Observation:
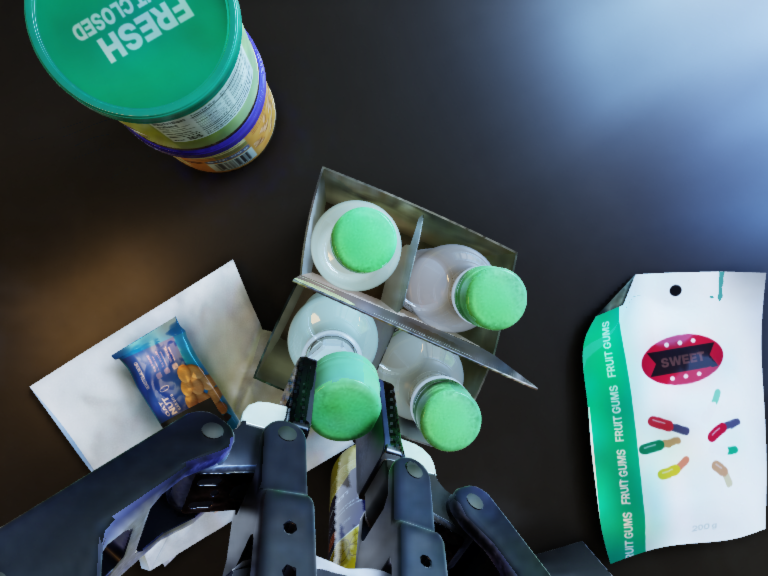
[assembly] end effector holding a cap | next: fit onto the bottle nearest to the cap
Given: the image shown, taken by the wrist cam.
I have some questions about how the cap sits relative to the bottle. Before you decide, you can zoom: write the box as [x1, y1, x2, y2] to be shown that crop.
[280, 310, 400, 430]
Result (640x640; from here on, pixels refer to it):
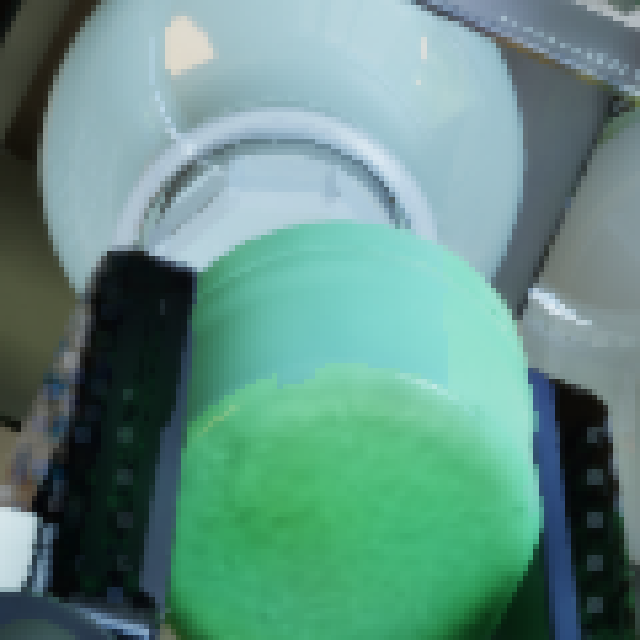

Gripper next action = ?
Tilt the cap's back end 17.5° up in the image, pivoting on its leading end. Shift the cap 4.5 mm left and 1.4 mm up in the image. Then push it straight on.
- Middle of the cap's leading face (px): (336, 387)
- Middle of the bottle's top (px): (271, 325)
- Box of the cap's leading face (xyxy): [143, 219, 523, 546]
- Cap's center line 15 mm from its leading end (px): (339, 520)
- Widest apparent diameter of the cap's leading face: 382 px
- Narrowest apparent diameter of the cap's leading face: 325 px
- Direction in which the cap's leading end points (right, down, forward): [-0.10, -0.35, 0.93]

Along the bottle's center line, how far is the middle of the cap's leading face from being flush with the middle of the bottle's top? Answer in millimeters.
Hard to tell from nearly end-on: roughly 1 to 20 mm. A side view would settle it.
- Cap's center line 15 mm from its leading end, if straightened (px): (338, 451)
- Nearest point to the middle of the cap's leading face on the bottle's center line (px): (268, 368)
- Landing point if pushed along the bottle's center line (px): (334, 343)
